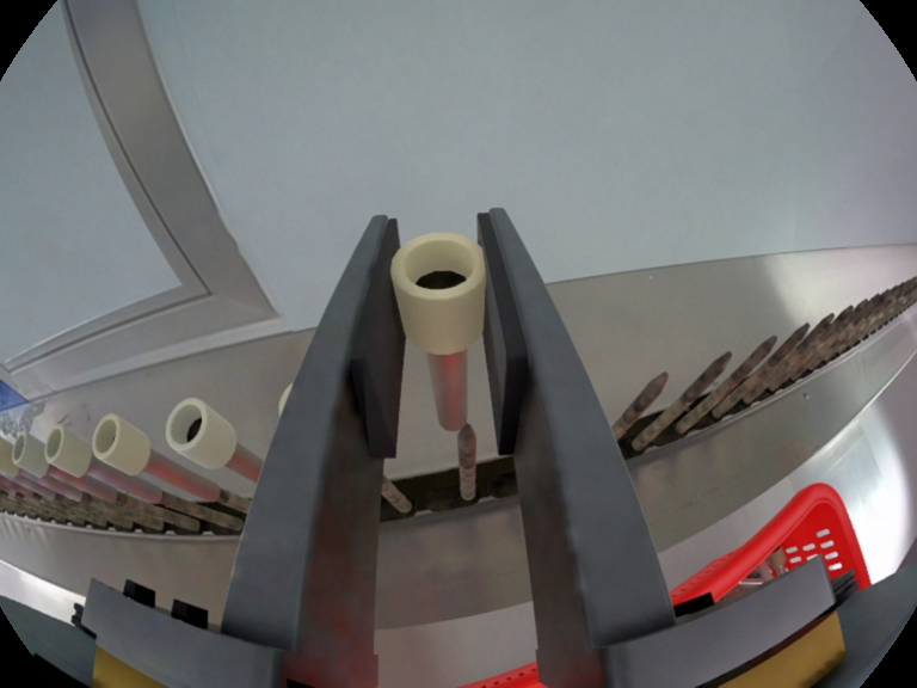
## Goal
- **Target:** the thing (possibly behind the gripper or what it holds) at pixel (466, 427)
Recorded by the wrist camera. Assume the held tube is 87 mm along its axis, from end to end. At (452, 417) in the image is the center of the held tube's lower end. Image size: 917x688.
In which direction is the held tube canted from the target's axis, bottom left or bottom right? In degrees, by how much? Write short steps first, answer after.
Bottom at (452, 417)
50 mm back along its center line: (446, 353)
If it were straight, that would be at (445, 351)
The difference has a component of 1.1 px right
At about 3.39 px/mm, that's 1.1 / 3.39 = 0.3 mm
Its rear end leans asin(0.3 / 50) = 0° that way
Final answer: 0°

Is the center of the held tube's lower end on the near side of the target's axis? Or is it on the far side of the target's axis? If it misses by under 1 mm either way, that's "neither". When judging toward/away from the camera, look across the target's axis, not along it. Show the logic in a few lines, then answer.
Bottom at (452, 417), target at (466, 427)
Gap along the axis ≈ 4.4 mm
Pushed straight on, it lands at (453, 422)
Its miss has a component of 6.3 px to the far side
Scale that way ≈ 2.17 px/mm
Offset = 6.3 / 2.17 = 2.9 mm
Final answer: far side

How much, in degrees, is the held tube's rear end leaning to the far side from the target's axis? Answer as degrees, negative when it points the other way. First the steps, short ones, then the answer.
Bottom at (452, 417)
50 mm back along its center line: (446, 353)
If it were straight, that would be at (445, 351)
The difference has a component of 1.8 px to the near side
At about 2.82 px/mm, that's 1.8 / 2.82 = 0.6 mm
Its rear end leans asin(0.6 / 50) = 1° that way, so its bottom points to the far side
Final answer: -1

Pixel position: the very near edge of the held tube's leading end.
(453, 431)

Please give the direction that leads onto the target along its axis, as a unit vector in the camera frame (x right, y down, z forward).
[0.03, 0.57, 0.82]

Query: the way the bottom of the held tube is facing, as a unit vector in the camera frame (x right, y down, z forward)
[0.02, 0.56, 0.83]

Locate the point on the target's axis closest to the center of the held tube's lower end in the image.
(466, 423)
